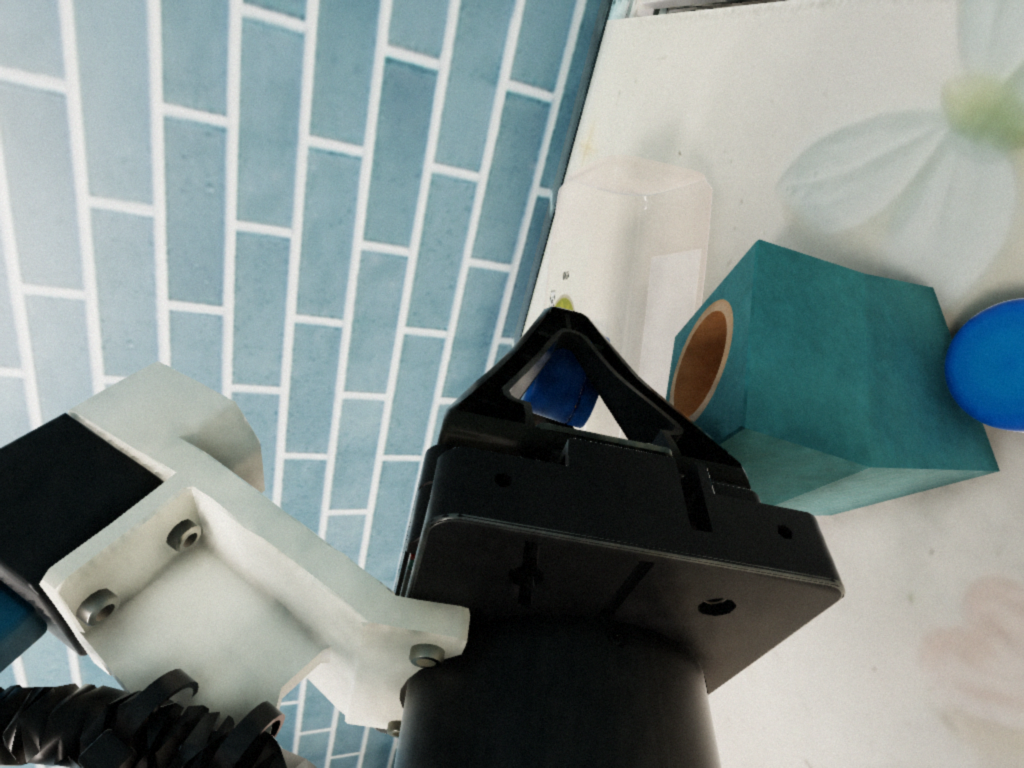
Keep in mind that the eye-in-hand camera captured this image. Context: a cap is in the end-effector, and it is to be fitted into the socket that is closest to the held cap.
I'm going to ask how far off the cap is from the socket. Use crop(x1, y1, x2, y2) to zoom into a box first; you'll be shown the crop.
crop(470, 180, 780, 490)
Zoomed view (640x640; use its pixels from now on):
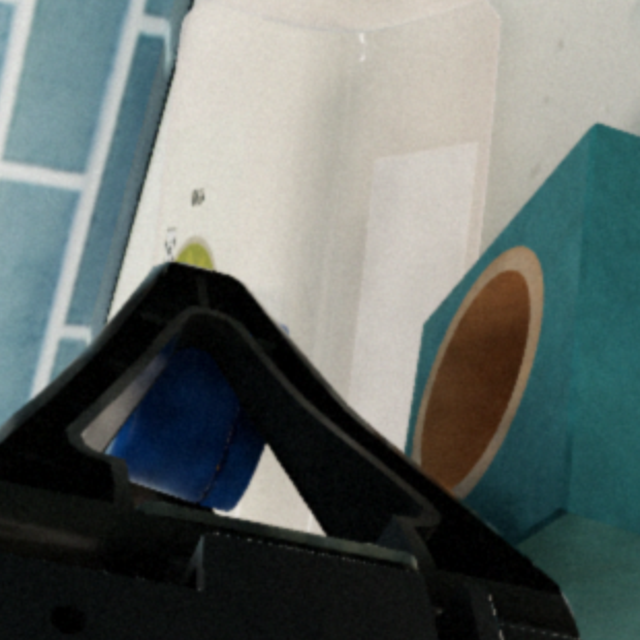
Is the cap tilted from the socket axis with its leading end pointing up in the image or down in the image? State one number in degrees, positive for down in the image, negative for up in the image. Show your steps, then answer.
Leading end at (255, 418)
10 mm back along its center line: (194, 399)
If it were straight, that would be at (194, 399)
The difference has a component of 0.4 px down in the image
At about 6.47 px/mm, that's 0.4 / 6.47 = 0.1 mm
Its back end leans asin(0.1 / 10) = 1° that way, so its leading end points up in the image
Final answer: -1
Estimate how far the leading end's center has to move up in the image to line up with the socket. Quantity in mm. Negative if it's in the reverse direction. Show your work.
Leading end at (255, 418), socket at (471, 381)
Gap along the axis ≈ 23.0 mm
Pushed straight in, it lands at (396, 462)
Its miss has a component of 99.8 px down in the image
Scale that way ≈ 6.87 px/mm
Offset = 99.8 / 6.87 = 14.5 mm
Final answer: 14.5
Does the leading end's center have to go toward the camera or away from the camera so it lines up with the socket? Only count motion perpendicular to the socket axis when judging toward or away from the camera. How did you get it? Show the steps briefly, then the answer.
Leading end at (255, 418), socket at (471, 381)
Gap along the axis ≈ 23.0 mm
Pushed straight in, it lands at (396, 462)
Its miss has a component of 44.3 px away from the camera
Scale that way ≈ 2.15 px/mm
Offset = 44.3 / 2.15 = 20.6 mm
Final answer: Toward
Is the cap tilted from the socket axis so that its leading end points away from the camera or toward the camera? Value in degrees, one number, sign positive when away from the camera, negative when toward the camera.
0
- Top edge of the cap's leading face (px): (286, 324)
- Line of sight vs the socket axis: 71 degrees
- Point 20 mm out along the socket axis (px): (332, 337)
